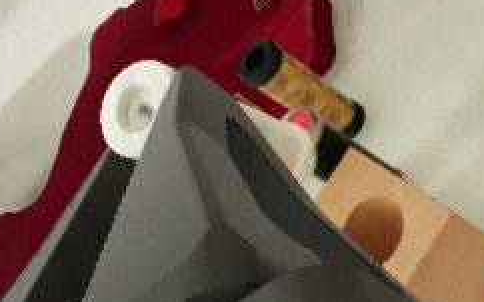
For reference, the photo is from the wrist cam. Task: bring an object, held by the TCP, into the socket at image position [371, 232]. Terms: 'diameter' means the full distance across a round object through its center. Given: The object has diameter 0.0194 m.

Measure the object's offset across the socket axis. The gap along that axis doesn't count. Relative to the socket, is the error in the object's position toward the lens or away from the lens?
Away from the lens
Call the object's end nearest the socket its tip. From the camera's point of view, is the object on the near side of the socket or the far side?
The far side.
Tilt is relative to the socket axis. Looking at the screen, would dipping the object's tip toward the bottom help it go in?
Yes
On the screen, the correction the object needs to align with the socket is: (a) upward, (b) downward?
(b) downward
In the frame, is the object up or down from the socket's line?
It's up from the line in the frame.
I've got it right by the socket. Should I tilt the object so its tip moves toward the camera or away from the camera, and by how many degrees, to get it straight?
Tip toward the camera, 21°
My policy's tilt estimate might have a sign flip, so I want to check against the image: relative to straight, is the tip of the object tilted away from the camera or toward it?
The tip is tilted away from the camera.
